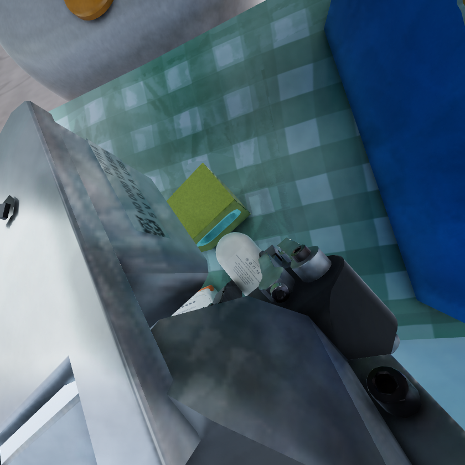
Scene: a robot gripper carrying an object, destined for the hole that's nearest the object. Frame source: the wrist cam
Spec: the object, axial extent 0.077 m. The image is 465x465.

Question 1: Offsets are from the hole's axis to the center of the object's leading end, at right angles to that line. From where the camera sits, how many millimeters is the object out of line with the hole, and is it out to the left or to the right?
2 mm, to the left
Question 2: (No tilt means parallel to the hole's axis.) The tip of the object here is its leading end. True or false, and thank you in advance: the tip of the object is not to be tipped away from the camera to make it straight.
True
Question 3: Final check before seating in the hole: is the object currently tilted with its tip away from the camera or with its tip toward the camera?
It is tilted with its tip 5° away from the camera.
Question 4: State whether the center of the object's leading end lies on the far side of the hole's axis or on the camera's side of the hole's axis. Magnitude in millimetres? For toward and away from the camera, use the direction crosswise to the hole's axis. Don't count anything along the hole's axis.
Hard to tell from this view: probably between 10 mm to the camera's side and 10 mm to the far side. A closer look or another angle would help.
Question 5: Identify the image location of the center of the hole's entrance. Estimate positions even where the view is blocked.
(219, 228)
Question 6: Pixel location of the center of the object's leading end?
(224, 237)
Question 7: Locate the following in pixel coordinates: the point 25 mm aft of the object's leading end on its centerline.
(240, 257)
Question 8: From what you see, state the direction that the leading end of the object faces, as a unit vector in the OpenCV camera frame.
[-0.63, -0.76, 0.17]
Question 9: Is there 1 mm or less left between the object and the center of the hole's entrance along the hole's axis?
no
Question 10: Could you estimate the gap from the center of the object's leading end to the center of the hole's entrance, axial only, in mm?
9
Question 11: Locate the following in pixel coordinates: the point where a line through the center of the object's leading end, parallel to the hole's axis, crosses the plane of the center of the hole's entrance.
(218, 230)
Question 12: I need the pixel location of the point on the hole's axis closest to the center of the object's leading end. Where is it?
(225, 236)
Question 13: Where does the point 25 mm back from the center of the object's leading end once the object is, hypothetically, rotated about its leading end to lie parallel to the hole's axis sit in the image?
(241, 257)
